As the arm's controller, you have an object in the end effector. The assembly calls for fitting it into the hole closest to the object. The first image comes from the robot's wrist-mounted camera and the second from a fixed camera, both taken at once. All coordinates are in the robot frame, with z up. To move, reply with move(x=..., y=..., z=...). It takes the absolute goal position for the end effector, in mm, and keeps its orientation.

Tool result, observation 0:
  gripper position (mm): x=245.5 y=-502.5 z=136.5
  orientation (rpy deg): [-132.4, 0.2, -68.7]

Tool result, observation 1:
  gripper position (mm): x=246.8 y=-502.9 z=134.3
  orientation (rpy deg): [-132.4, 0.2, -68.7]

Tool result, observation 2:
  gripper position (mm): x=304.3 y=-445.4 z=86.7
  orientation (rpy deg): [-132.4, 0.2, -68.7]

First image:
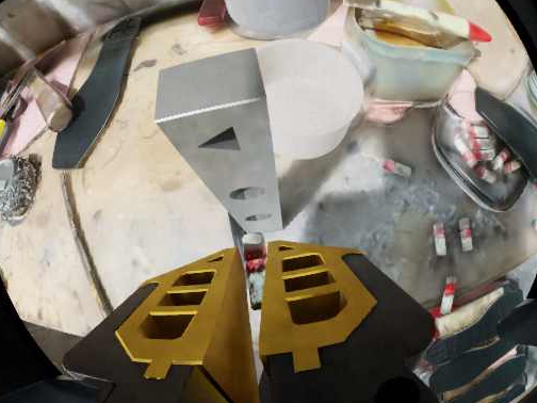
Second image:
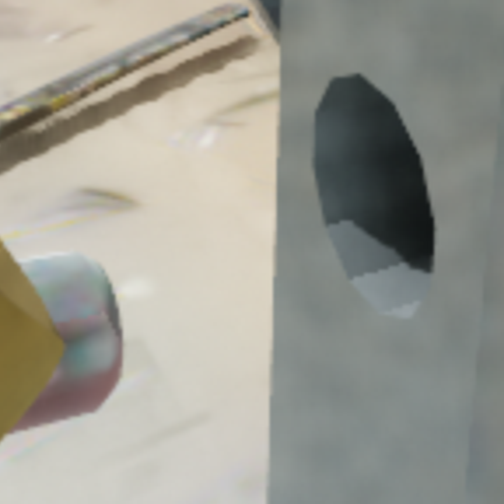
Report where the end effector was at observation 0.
x=245.5 y=-502.5 z=136.5
